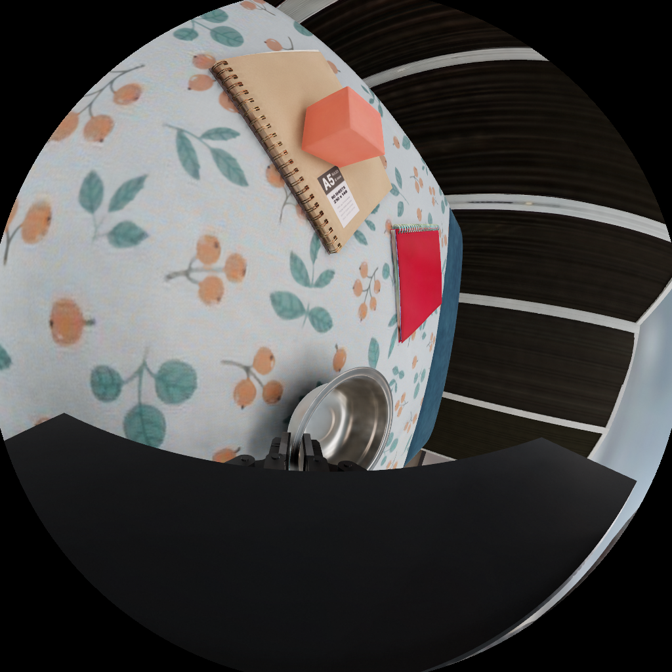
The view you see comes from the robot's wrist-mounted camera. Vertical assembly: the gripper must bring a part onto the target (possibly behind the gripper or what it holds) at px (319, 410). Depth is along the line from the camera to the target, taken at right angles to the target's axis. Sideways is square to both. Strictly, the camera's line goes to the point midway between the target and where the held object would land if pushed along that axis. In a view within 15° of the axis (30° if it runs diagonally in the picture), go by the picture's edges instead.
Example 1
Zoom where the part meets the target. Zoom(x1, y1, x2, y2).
zoom(80, 180, 410, 510)
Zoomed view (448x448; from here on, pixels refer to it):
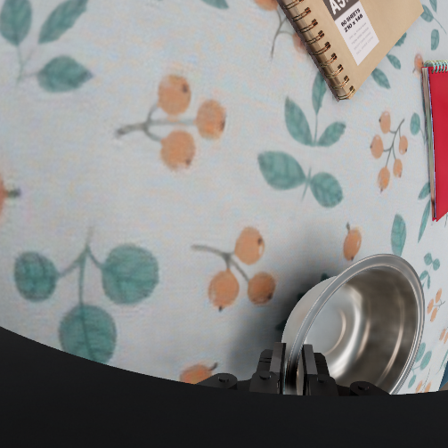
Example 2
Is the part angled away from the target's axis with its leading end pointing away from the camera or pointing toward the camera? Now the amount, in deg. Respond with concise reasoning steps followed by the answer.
If it were straight, the part would be seen about 54° from end-on
It's seen about 48° from end-on
Its back end leans 54 - 48 = 6° toward the camera, so its leading end points away from the camera
=> Away, 6 degrees
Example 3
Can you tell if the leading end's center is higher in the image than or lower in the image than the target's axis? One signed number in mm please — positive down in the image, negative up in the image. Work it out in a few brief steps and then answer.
Leading end at (323, 331), target at (324, 313)
Gap along the axis ≈ 6.5 mm
Pushed straight on, it lands at (317, 327)
Its miss has a component of 16.6 px down in the image
Scale that way ≈ 1.31 px/mm
Offset = 16.6 / 1.31 = 12.7 mm
=> 12.7
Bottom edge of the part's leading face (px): (302, 372)
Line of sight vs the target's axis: 53 degrees
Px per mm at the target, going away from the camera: 0.8
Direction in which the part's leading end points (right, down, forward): [-0.71, -0.08, 0.70]
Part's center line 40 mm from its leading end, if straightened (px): (367, 352)
